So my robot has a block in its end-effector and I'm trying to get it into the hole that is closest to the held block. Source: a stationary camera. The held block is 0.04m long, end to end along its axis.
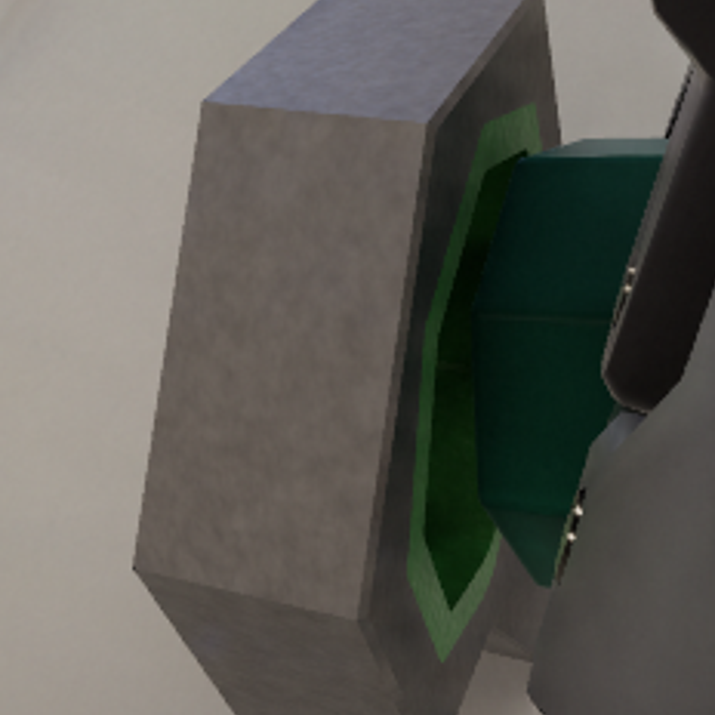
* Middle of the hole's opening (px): (490, 374)
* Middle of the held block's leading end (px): (551, 355)
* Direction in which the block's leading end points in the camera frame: [-0.83, -0.01, 0.56]
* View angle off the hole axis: 78 deg
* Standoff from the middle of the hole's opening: 5 mm
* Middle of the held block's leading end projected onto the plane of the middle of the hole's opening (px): (499, 347)
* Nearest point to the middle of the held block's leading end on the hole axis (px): (543, 382)
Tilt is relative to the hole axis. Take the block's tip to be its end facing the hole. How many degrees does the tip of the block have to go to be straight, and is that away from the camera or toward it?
11°, toward the camera
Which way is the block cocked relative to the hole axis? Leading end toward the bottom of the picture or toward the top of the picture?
Down
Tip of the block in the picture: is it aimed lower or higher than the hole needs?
lower
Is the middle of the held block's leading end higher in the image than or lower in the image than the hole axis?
Higher
